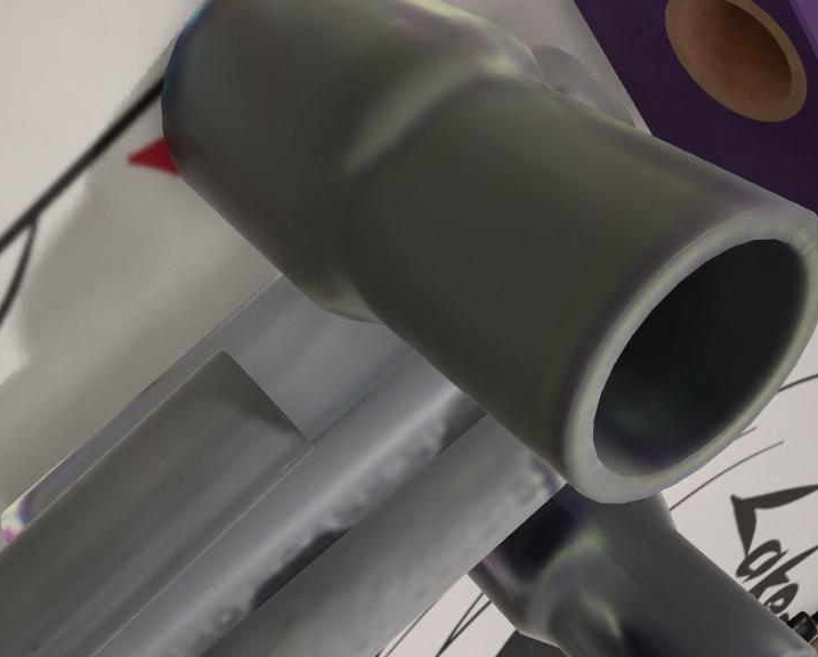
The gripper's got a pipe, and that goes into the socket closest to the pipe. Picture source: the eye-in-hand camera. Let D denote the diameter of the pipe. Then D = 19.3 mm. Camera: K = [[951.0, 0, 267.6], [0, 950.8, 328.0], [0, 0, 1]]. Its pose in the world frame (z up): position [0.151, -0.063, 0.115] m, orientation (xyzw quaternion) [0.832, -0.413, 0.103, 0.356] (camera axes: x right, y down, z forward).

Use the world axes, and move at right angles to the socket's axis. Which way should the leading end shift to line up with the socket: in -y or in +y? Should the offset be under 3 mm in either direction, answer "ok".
-y
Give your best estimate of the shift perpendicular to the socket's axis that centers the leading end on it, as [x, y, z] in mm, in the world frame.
[-1.5, -7.0, 2.3]
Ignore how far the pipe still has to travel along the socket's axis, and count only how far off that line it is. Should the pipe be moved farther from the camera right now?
Yes
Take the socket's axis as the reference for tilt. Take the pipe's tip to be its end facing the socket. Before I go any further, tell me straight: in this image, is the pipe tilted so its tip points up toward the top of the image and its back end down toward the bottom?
Yes
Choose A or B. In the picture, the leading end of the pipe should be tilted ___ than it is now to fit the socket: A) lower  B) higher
A
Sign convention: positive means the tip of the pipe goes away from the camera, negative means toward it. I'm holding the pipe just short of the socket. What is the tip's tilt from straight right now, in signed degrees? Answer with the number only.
1.9
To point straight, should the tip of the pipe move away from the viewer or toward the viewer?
toward
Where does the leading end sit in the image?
(268, 397)
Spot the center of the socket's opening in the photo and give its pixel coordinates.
(732, 54)
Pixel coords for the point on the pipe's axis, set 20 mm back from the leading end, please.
(162, 495)
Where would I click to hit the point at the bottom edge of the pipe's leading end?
(315, 448)
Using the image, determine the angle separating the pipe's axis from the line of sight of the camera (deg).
89.3
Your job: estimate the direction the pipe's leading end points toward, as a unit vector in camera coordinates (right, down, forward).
[0.73, -0.68, 0.06]
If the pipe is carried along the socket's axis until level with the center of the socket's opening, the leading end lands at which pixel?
(712, 11)
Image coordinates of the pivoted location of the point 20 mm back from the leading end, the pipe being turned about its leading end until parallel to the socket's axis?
(159, 491)
